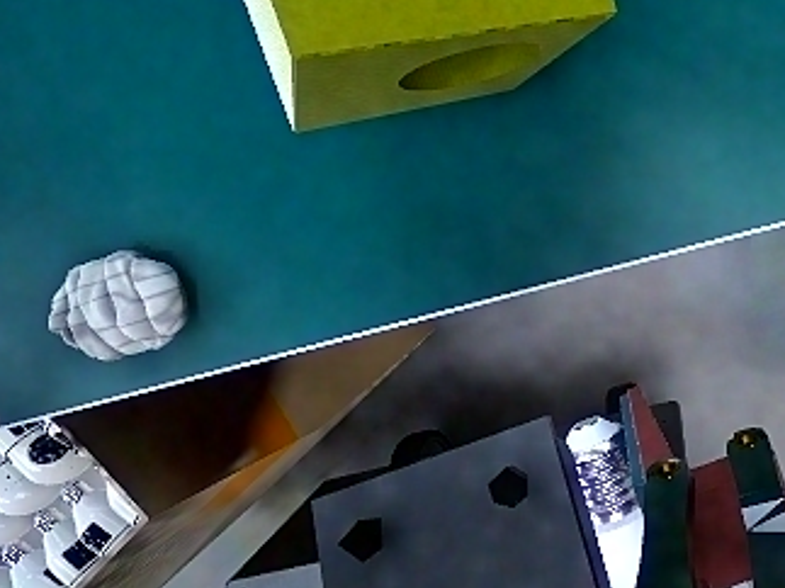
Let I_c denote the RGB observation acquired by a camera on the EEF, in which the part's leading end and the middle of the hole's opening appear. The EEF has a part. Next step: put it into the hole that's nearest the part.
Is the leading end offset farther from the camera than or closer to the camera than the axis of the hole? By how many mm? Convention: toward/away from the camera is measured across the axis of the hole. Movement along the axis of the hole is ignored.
Hard to tell from this view: somewhere between 11.0 mm closer and 3.0 mm farther. I'd look again from closer, or from another side.

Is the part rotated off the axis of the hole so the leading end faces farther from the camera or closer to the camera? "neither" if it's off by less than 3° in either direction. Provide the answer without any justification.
Farther

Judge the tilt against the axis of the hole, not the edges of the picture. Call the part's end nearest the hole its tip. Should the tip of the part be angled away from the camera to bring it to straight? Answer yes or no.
no

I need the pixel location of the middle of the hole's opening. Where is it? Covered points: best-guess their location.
(472, 68)

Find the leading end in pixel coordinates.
(585, 422)

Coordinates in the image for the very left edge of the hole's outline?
(400, 86)

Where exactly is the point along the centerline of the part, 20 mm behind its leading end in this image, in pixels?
(606, 480)

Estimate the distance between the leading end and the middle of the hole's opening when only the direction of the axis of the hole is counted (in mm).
115.9

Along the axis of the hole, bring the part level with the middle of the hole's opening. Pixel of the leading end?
(472, 66)

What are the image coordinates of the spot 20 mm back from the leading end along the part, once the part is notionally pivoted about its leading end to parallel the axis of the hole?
(602, 476)
